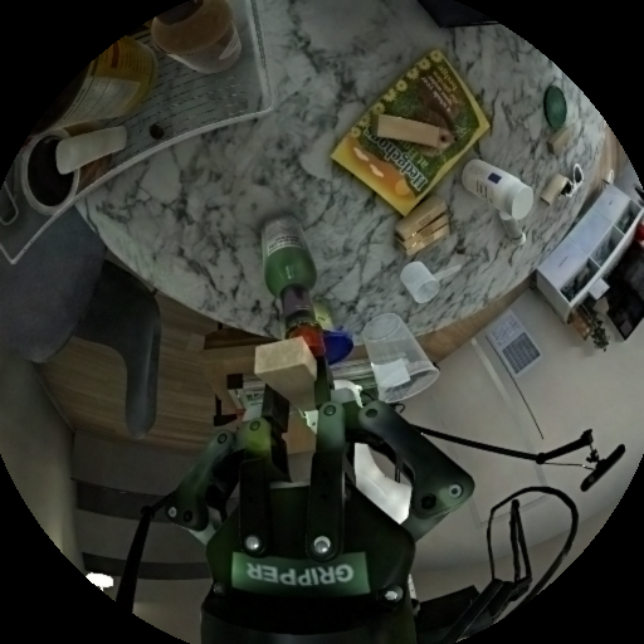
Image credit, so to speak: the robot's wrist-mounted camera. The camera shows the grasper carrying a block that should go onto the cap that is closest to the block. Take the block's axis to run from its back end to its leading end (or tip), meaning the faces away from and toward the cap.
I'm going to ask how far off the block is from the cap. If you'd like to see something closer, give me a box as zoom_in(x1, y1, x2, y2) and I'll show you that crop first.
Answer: zoom_in(220, 300, 350, 430)
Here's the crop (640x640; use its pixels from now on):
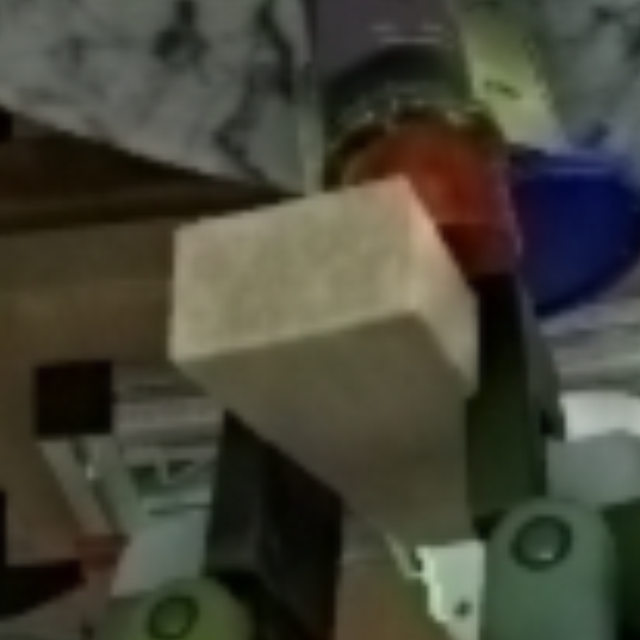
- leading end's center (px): (399, 346)
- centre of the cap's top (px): (440, 271)
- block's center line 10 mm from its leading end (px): (407, 419)
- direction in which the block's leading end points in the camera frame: [-0.13, -0.79, 0.60]
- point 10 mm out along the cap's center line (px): (455, 334)
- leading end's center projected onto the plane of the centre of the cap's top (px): (382, 265)
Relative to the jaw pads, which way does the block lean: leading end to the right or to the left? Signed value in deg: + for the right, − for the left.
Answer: 1
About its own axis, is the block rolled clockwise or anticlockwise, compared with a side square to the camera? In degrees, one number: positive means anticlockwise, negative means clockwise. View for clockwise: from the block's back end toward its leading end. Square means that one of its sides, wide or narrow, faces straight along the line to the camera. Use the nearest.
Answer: 15
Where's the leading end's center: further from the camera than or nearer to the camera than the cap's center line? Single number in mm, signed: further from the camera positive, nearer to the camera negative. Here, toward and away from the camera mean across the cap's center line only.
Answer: -5
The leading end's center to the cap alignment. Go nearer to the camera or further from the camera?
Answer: further
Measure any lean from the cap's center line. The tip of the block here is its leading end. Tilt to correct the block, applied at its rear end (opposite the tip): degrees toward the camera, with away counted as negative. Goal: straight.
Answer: 3°
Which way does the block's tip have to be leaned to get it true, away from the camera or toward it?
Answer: Away
